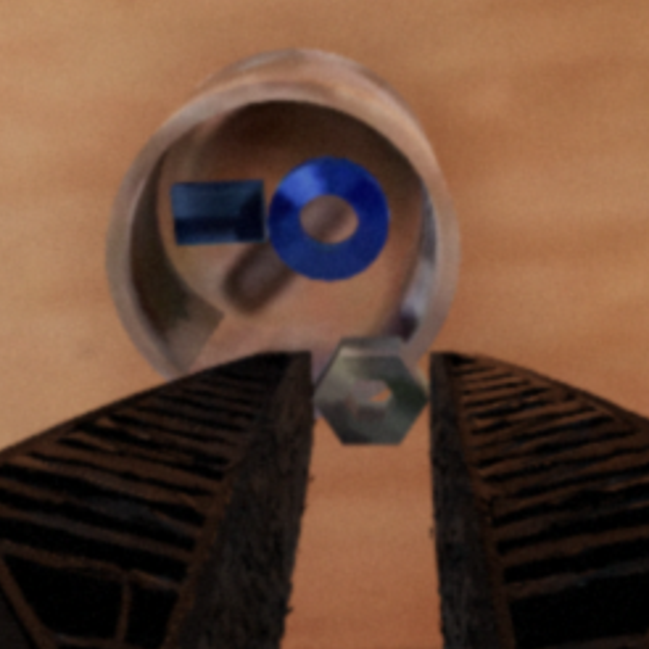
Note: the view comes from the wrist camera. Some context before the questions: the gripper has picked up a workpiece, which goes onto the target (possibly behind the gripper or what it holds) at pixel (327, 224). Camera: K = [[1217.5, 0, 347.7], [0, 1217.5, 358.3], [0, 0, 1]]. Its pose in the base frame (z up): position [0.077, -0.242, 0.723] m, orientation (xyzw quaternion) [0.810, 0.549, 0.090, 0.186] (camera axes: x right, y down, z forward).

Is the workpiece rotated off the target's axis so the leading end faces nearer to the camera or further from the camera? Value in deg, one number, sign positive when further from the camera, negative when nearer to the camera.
-2.4
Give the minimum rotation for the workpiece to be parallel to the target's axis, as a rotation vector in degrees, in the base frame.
[-1, -3, 0]
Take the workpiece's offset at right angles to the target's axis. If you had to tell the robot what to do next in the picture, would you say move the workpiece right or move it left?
I'd say move it left.
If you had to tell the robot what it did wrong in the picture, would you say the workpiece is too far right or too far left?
I'd say it's too far right.
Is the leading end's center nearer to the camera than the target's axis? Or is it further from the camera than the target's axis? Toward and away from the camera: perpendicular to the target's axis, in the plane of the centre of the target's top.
further
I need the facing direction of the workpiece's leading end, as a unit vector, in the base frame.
[-0.04, 0.01, -1.00]
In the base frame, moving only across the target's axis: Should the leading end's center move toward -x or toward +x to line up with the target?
-x
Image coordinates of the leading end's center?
[371, 380]
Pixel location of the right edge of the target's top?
[388, 234]
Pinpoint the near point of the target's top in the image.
[336, 165]
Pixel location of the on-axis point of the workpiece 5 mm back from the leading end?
[370, 401]
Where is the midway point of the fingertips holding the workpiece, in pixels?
[371, 387]
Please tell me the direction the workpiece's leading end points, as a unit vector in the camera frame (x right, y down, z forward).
[0.05, -0.44, 0.90]
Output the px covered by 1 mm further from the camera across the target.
7.3
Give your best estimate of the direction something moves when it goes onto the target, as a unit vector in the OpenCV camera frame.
[0.06, -0.40, 0.91]
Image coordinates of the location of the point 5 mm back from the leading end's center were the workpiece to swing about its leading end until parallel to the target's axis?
[369, 399]
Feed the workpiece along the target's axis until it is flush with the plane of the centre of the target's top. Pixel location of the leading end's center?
[379, 303]
